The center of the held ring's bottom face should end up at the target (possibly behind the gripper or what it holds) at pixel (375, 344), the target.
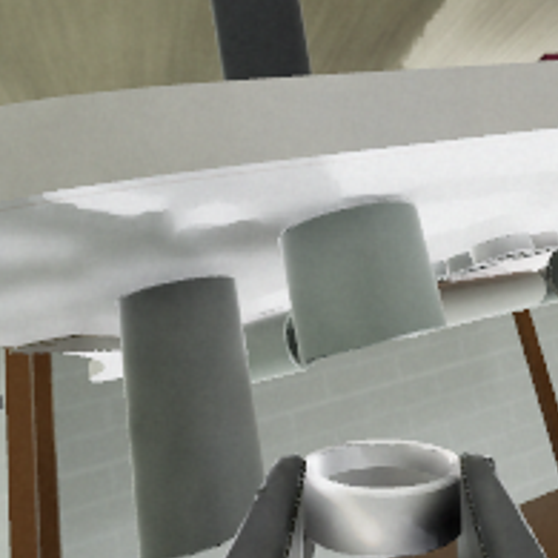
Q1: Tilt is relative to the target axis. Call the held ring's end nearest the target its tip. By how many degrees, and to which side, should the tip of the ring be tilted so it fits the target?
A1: 13° to the left

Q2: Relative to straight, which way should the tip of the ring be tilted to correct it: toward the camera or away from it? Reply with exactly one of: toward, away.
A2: away

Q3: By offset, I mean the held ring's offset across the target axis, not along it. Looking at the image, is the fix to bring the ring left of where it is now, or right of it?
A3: The fix is to bring it right.
